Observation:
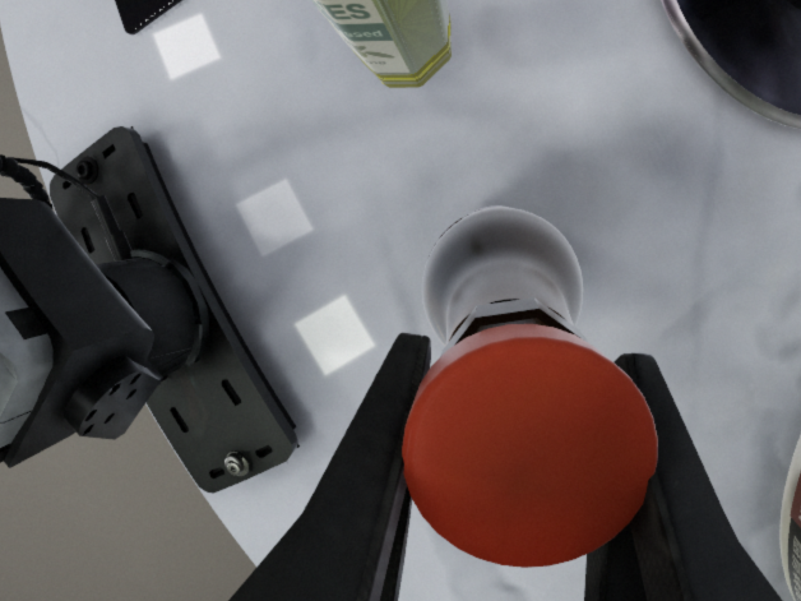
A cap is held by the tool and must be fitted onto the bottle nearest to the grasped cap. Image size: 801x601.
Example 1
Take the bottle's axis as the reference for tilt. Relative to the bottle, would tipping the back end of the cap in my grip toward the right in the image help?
No

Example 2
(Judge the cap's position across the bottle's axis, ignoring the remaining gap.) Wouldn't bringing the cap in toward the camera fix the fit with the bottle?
Yes

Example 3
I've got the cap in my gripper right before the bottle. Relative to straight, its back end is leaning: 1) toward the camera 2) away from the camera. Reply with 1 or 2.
1

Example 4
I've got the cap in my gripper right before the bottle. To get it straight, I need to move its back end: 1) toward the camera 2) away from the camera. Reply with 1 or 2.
2

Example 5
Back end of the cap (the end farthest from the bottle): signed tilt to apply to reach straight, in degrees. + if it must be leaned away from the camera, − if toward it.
3°
